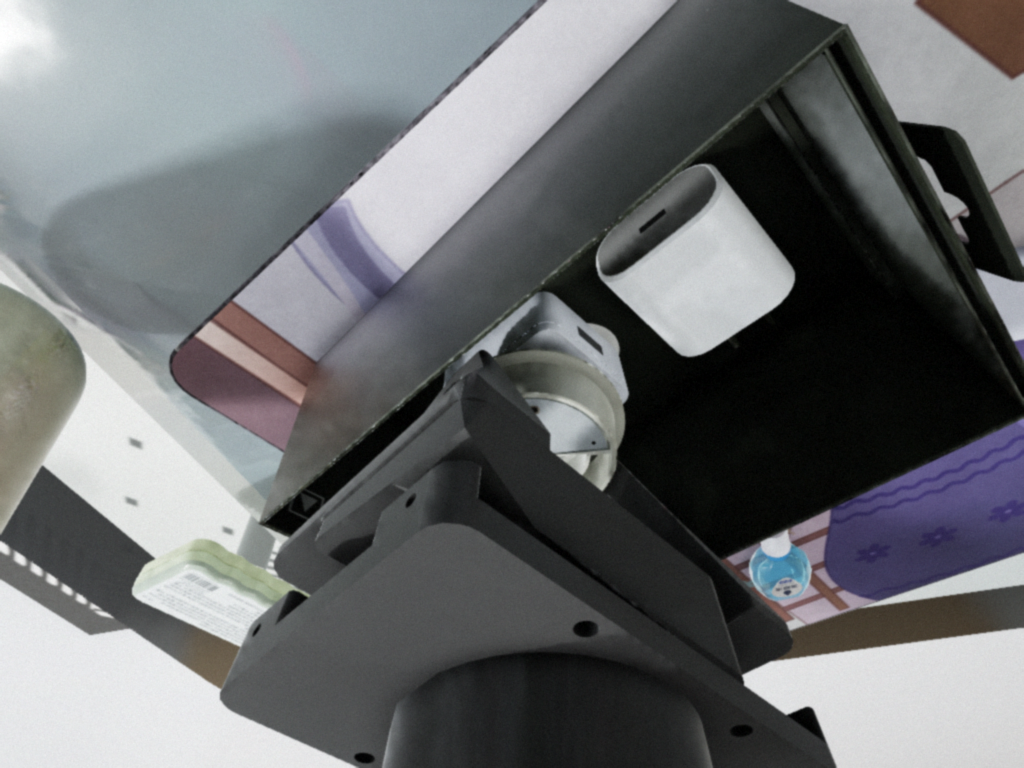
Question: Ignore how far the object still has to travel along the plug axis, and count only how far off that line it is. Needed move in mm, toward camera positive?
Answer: -2.8 mm
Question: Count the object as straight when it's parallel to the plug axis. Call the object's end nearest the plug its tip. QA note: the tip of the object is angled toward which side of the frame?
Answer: Right
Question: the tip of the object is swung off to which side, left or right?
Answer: right
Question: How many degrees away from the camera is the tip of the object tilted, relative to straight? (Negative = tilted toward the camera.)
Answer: 7°
